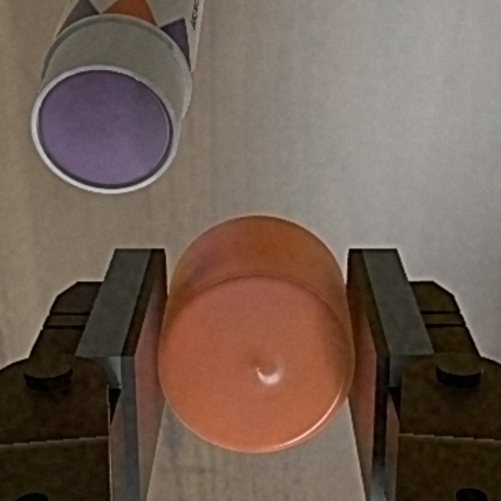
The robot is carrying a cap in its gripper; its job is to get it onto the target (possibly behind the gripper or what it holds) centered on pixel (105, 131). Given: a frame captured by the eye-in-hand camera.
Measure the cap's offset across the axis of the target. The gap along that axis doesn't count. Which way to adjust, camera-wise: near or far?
Near.

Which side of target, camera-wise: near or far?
Far.

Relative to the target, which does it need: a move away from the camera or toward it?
toward

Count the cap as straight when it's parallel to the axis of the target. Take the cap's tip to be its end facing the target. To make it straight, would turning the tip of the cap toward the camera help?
Yes

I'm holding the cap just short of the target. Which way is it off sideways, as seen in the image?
Right.

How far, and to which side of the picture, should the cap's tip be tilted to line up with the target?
2° to the left

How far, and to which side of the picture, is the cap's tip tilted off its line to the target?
2° to the right
